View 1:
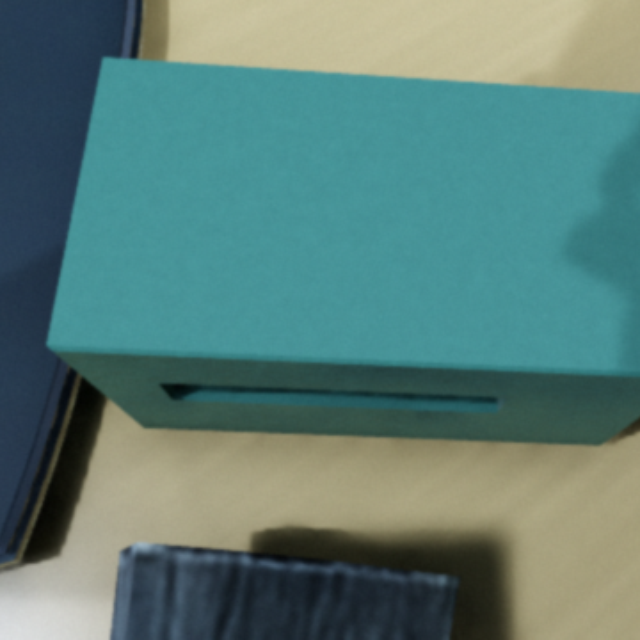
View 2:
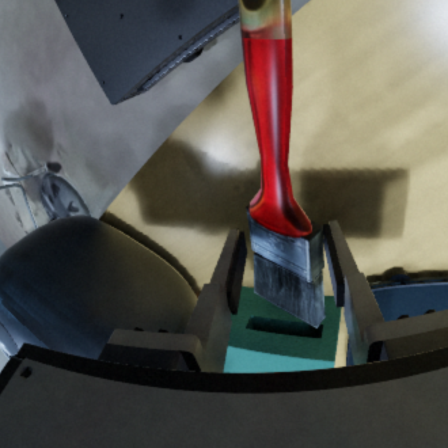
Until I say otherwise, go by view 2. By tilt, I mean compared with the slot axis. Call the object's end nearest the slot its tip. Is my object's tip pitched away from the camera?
Yes.
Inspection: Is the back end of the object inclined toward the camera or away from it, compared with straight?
The back end is inclined 5.5° toward the camera.
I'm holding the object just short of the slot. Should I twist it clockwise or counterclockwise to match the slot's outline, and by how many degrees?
Counterclockwise, 25.4 degrees.
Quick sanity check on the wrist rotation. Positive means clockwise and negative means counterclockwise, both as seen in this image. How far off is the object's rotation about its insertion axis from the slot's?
25.4°
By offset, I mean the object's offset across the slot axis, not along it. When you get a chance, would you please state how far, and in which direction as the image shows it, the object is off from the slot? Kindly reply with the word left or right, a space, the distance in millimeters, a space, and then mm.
right 3.6 mm
